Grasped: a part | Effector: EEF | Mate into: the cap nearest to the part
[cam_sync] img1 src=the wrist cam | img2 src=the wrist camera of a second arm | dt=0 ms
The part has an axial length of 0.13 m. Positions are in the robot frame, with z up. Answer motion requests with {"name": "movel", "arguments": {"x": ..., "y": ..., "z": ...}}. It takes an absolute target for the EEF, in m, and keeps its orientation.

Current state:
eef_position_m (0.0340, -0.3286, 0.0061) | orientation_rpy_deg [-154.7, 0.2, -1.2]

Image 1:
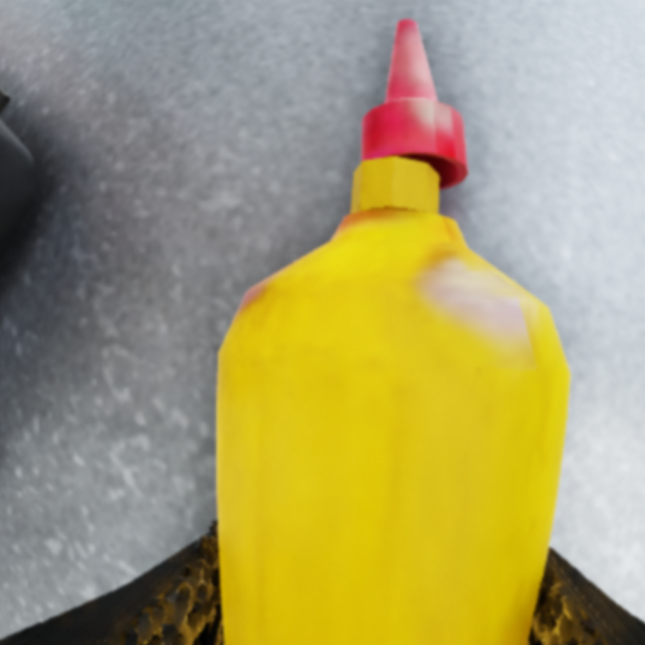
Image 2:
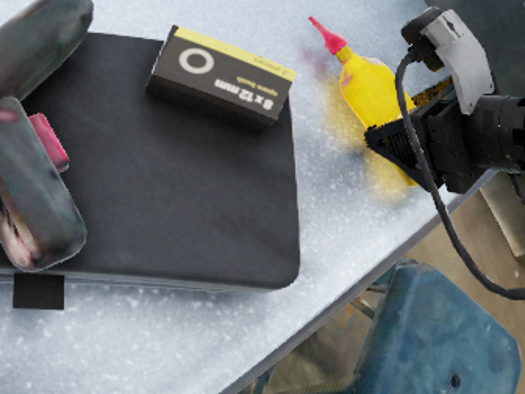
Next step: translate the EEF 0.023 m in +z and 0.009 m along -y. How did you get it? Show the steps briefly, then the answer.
Now at (0.0340, -0.3286, 0.0061)
Move by (0.0000, -0.0090, 0.0230)
x: 0.0340 + 0.0000 = 0.0340
y: -0.3286 - 0.0090 = -0.3376
z: 0.0061 + 0.0230 = 0.0291
Answer: {"name": "movel", "arguments": {"x": 0.0340, "y": -0.3376, "z": 0.0291}}
